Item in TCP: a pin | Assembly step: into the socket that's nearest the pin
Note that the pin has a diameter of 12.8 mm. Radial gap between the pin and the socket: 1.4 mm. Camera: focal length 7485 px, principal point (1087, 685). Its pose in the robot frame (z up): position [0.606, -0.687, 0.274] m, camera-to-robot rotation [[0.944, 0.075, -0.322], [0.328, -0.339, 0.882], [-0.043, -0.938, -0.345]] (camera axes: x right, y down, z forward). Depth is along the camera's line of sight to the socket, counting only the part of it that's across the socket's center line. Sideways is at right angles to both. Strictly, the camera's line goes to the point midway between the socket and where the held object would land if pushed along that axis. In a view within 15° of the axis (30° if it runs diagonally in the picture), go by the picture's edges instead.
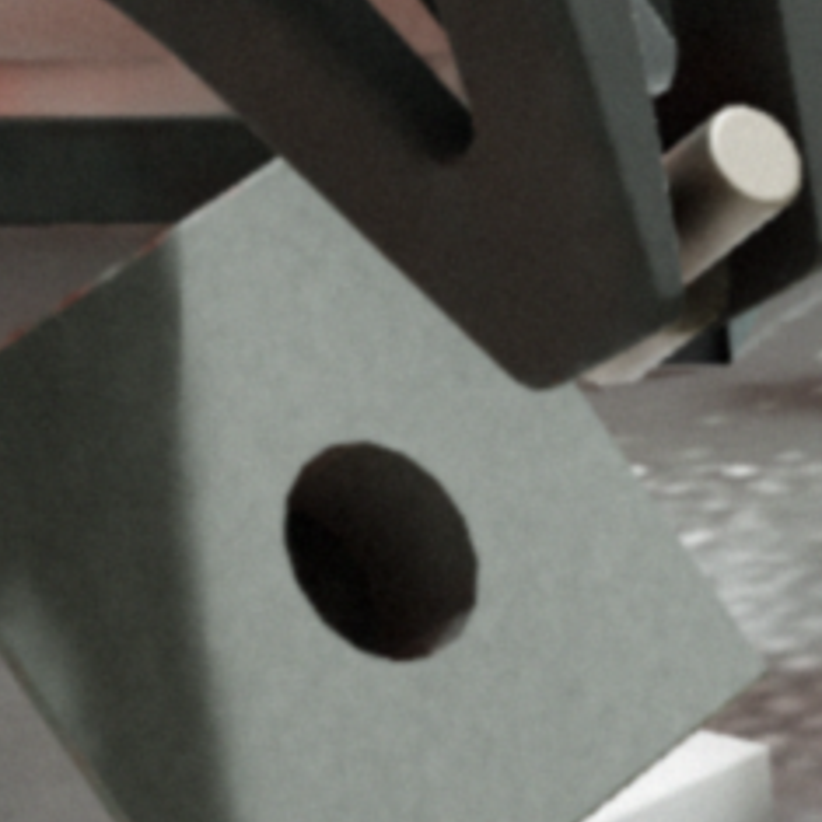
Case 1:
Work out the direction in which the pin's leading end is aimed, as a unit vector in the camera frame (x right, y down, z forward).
[-0.59, 0.40, 0.70]
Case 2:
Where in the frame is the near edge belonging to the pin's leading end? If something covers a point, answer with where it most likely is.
(518, 332)
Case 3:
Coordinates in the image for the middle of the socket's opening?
(381, 551)
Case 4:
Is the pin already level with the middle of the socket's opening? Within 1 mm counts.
No
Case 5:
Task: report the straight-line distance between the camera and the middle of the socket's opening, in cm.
50.5 cm
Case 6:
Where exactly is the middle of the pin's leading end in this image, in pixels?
(581, 294)
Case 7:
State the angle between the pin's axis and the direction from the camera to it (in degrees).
44.3°
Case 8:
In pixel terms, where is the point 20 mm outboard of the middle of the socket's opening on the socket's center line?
(554, 447)
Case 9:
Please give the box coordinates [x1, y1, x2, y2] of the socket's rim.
[283, 441, 477, 662]
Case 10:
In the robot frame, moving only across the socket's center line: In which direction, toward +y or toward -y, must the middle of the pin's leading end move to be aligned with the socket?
+y
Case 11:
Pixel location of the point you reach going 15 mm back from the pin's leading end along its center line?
(714, 189)
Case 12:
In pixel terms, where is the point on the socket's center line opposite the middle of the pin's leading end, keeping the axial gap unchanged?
(690, 365)
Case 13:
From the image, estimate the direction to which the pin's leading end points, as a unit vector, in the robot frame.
[-0.76, 0.29, -0.59]
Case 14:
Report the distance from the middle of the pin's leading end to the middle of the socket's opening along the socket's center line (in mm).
35.0 mm
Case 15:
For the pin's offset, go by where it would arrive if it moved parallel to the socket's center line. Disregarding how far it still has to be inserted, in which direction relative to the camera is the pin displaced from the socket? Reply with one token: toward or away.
toward
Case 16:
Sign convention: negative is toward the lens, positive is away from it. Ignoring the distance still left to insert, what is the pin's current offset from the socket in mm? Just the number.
-4.8
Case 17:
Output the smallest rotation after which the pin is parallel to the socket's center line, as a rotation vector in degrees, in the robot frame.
[2, 4, 0]
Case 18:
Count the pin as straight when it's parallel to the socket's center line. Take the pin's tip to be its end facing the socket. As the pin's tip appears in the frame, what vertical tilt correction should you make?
Tip tilted up
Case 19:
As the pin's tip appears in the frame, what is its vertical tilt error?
Tip tilted down
